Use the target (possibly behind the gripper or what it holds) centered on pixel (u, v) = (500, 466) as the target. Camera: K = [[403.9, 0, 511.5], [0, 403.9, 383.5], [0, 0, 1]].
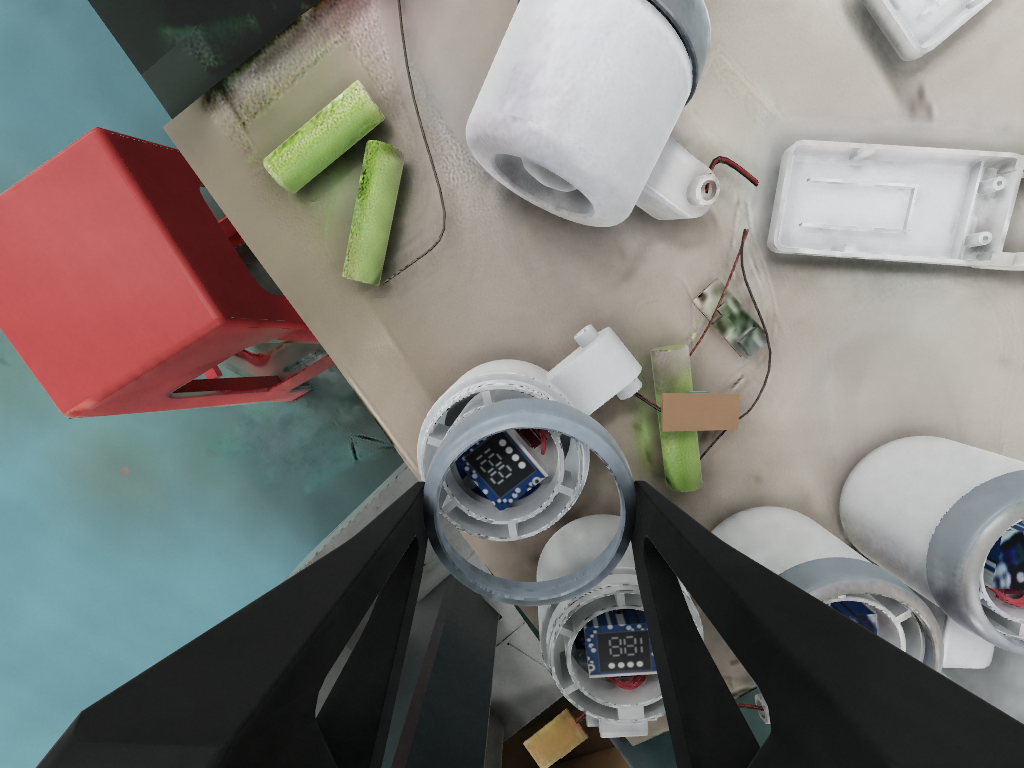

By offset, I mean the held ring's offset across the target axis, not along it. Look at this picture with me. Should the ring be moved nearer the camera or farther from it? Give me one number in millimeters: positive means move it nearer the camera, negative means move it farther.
+5 mm

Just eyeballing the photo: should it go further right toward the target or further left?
It should go further left.

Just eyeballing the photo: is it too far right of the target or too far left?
It's too far right.

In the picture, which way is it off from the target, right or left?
right

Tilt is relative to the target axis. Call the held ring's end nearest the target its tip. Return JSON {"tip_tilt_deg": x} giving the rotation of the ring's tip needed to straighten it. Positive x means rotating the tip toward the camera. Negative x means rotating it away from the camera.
{"tip_tilt_deg": -3.0}

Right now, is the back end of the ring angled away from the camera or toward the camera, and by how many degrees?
Away from the camera, 3.0 degrees

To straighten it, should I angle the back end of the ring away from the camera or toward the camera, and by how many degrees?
Toward the camera, 3.0 degrees
